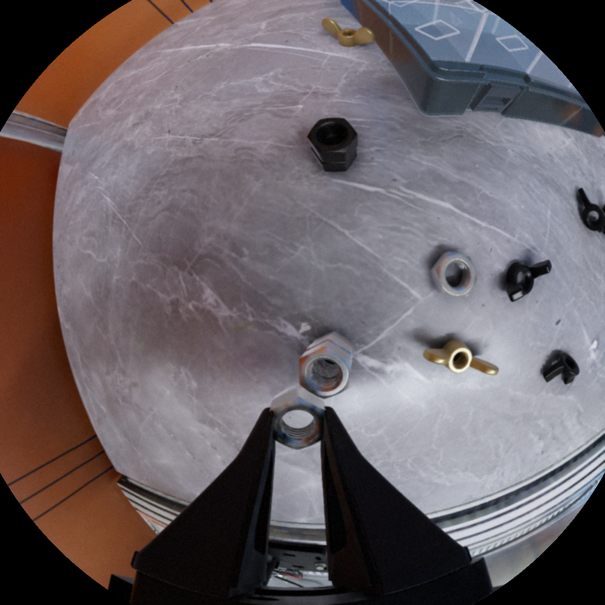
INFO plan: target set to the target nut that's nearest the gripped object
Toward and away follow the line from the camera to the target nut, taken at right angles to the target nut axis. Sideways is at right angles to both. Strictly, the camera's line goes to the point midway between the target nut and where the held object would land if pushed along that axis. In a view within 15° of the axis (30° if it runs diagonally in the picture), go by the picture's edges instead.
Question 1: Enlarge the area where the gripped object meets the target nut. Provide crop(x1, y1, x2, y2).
crop(240, 330, 390, 480)
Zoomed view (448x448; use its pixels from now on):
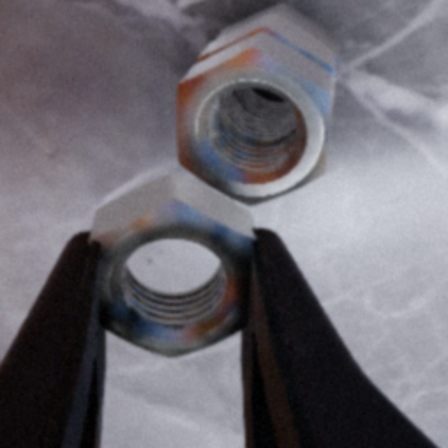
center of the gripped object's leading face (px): (172, 248)
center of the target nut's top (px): (249, 134)
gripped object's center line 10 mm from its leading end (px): (173, 280)
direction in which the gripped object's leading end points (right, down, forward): [-0.03, -0.02, 1.00]
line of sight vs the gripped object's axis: 28°
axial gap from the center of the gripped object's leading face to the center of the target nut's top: 0.0088 m
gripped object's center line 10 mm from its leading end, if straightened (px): (154, 283)
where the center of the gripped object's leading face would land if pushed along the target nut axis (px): (186, 220)
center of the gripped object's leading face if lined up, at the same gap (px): (239, 158)
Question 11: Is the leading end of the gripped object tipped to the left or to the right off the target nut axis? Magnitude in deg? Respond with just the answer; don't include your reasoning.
13° left
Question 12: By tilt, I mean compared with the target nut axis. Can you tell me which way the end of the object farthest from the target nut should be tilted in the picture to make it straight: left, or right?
Left
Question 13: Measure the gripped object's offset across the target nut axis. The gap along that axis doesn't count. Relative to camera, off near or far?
Far
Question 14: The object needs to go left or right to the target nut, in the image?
Right
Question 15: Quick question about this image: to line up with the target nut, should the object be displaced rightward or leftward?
It should be displaced rightward.
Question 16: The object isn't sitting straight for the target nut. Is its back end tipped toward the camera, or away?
Toward
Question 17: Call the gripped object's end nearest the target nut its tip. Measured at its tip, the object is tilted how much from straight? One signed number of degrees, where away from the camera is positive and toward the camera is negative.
+10°
